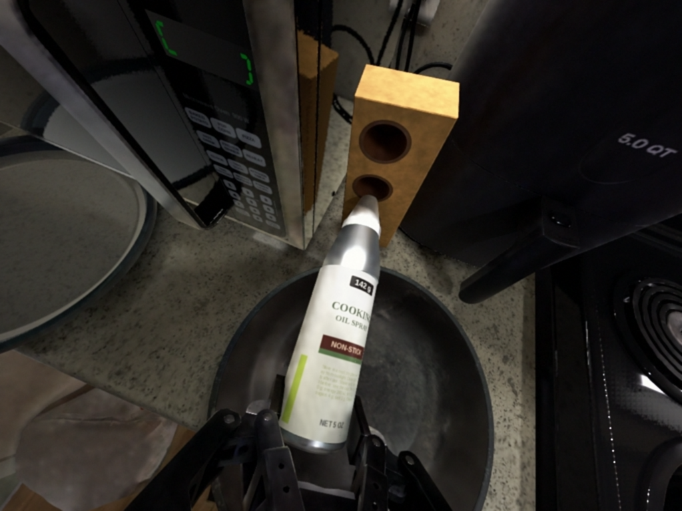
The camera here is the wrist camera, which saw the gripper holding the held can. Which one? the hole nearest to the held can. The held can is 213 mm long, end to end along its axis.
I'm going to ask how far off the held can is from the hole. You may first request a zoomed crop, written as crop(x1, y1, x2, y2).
crop(300, 110, 480, 290)
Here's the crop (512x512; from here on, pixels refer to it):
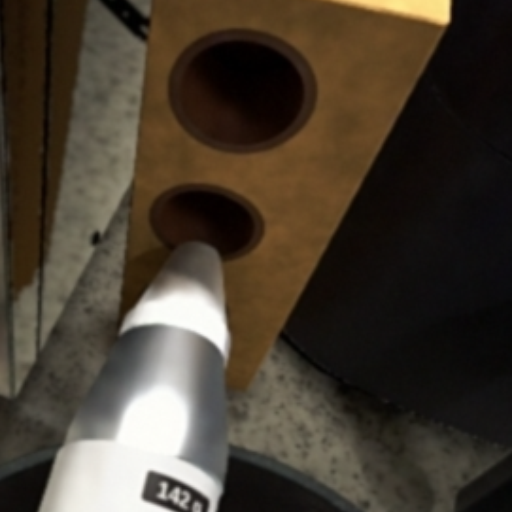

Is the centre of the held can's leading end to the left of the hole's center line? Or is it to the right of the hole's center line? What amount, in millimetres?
0 mm

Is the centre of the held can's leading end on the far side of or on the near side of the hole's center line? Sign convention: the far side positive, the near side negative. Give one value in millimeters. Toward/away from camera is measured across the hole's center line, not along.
9

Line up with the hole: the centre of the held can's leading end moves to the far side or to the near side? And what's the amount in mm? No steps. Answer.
9 mm to the near side

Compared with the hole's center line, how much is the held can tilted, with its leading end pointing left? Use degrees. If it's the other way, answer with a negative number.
-1
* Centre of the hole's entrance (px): (205, 225)
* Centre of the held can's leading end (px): (198, 254)
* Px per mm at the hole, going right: 2.7
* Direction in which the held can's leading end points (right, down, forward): [0.25, -0.87, 0.42]
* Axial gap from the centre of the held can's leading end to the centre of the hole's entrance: 7 mm
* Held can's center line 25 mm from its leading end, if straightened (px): (185, 306)
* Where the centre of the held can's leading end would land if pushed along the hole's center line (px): (201, 241)
